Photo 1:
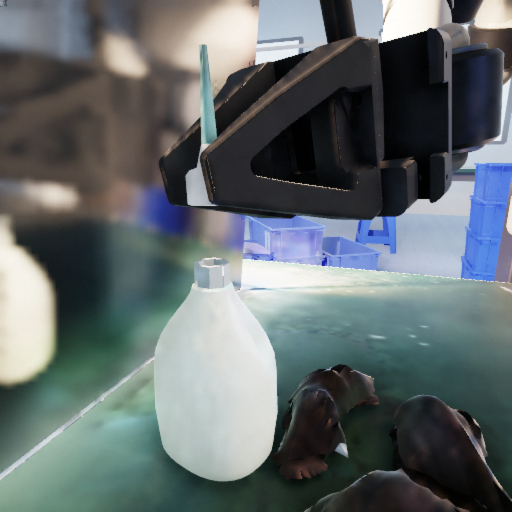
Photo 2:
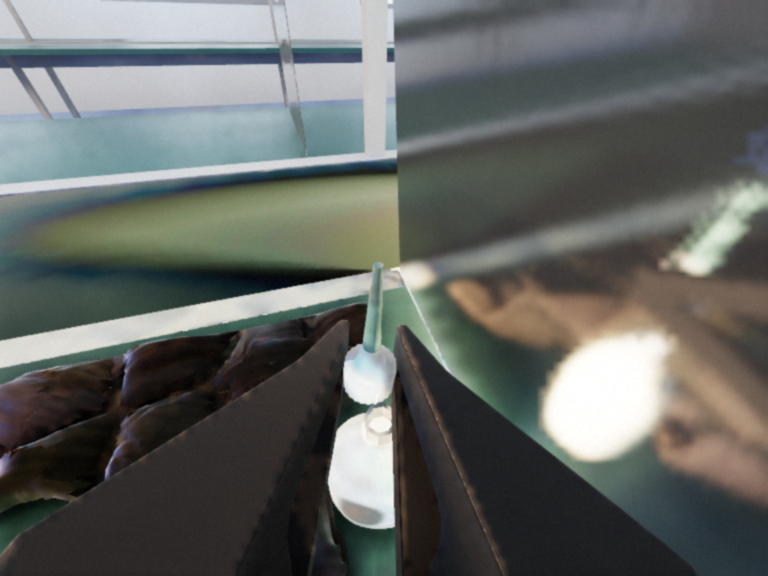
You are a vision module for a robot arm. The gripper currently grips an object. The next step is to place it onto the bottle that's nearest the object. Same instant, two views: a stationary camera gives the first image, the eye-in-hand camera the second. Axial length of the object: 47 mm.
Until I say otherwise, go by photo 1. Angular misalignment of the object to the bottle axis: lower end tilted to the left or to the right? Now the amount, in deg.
right, 2°
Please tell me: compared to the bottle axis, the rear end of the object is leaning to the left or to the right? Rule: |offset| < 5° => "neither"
neither
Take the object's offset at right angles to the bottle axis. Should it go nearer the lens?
No
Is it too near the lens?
Yes
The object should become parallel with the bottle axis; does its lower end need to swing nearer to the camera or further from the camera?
further
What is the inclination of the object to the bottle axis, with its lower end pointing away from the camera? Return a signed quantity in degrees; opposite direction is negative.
-3
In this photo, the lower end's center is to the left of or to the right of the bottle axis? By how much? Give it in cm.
right, 0.11 cm
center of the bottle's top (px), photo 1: (211, 262)
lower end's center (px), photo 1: (213, 204)
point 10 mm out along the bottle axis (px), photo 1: (210, 234)
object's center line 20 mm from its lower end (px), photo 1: (209, 139)
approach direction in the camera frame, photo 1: [0.00, 0.97, 0.25]
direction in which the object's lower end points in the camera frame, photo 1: [0.04, 0.98, 0.21]
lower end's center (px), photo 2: (368, 380)
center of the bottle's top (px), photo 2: (380, 419)
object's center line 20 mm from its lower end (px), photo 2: (371, 341)
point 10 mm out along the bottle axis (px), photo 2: (380, 405)
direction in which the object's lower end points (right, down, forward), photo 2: [-0.08, 0.74, 0.67]
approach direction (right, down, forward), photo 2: [-0.02, 0.75, 0.66]
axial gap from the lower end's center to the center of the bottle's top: 2.07 cm
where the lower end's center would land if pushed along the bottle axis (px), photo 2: (369, 412)
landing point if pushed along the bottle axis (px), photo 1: (215, 265)
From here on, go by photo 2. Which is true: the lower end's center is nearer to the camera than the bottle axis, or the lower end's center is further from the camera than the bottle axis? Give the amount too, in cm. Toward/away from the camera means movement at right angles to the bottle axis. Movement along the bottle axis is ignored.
further, 0.27 cm
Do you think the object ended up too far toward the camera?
No
